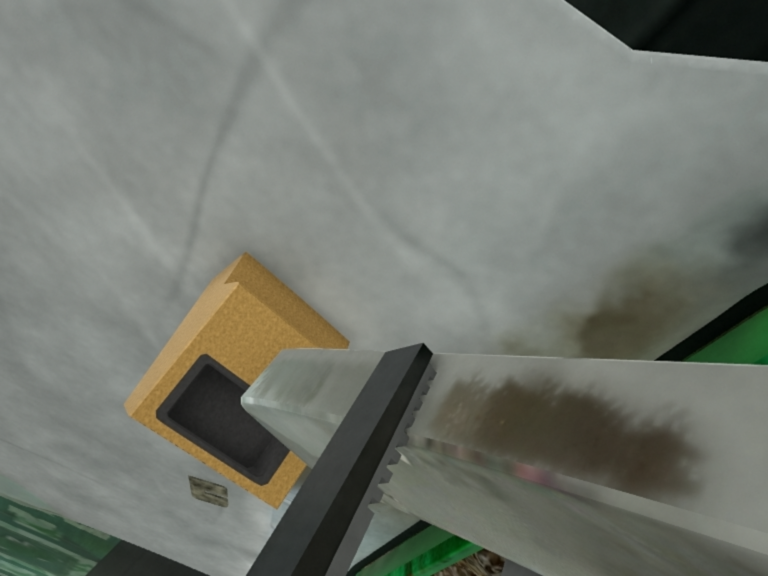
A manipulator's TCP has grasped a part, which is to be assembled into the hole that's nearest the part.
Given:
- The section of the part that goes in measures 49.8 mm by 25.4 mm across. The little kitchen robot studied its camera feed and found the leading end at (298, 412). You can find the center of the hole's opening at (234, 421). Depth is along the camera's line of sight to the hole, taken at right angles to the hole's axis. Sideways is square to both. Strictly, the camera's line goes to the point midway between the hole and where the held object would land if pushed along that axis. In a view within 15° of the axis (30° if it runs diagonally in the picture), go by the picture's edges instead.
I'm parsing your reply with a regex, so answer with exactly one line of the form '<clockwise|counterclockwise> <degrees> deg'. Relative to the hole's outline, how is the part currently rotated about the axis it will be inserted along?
clockwise 6 deg
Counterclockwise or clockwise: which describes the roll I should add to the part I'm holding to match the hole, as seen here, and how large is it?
Counterclockwise, 6°.
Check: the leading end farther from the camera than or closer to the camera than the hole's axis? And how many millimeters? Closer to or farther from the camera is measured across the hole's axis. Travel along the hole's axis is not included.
farther, 6 mm
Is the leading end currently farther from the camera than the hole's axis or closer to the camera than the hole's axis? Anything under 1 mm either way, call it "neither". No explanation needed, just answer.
farther
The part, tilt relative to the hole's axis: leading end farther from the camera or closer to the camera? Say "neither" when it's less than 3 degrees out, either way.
neither
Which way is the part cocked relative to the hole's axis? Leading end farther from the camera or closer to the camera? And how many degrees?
closer, 1 degree
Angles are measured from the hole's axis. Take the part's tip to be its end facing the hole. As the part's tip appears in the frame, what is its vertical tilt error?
Tip tilted down
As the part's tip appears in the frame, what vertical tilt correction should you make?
Tip tilted up
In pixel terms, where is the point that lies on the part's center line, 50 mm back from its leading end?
(364, 431)
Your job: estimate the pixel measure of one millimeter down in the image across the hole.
2.4
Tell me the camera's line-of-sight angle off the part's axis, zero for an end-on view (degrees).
25 degrees
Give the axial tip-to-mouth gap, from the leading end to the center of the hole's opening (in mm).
43 mm
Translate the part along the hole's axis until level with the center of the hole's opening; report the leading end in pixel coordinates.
(265, 396)
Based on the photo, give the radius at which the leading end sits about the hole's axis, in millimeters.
17 mm
